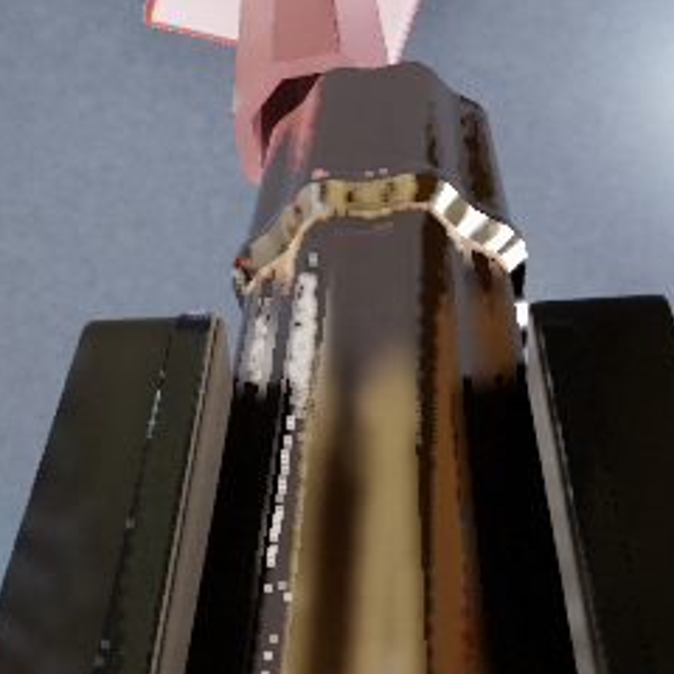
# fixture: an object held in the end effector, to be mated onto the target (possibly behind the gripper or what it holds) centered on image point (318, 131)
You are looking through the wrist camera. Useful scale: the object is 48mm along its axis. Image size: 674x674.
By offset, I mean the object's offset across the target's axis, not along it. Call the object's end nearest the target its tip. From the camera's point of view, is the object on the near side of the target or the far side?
The far side.

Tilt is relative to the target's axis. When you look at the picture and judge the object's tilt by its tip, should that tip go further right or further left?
The tip should go further left.

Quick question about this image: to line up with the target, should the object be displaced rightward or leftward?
It should be displaced leftward.
